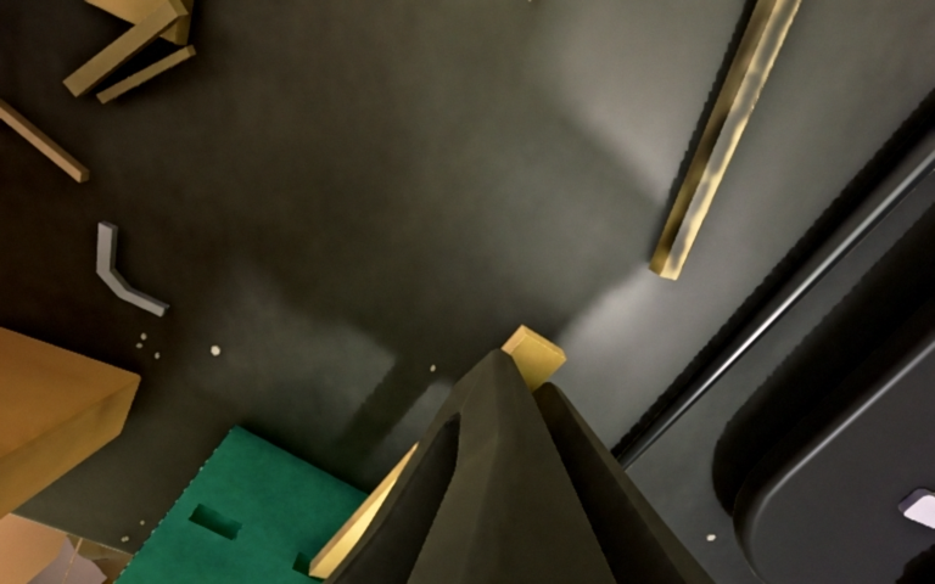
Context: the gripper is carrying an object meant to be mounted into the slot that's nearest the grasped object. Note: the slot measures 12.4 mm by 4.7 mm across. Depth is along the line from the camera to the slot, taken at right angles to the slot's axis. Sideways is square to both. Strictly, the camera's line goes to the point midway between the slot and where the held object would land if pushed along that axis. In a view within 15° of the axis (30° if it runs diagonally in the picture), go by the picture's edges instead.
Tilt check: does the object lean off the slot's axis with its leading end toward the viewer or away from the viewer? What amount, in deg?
1° toward
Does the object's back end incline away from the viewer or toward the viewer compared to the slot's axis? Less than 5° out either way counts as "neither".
neither
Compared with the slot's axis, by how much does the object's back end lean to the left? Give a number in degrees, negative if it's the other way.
0
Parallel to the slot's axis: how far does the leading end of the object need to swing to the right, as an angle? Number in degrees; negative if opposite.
0
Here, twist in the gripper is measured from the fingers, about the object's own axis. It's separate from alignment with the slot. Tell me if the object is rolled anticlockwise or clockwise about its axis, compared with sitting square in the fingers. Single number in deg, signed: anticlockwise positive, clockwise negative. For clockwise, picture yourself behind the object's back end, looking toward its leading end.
13
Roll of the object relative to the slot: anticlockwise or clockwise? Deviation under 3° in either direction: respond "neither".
Anticlockwise
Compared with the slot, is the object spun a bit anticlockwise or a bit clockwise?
anticlockwise
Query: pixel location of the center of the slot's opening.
(316, 570)
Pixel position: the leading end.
(327, 573)
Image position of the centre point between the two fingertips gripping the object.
(507, 384)
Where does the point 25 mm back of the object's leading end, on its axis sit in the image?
(377, 521)
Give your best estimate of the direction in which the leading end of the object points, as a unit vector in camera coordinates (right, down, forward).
[-0.59, 0.72, 0.37]
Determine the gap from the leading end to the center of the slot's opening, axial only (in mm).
2
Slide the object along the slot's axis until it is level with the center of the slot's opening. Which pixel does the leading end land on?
(323, 578)
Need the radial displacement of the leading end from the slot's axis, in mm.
3
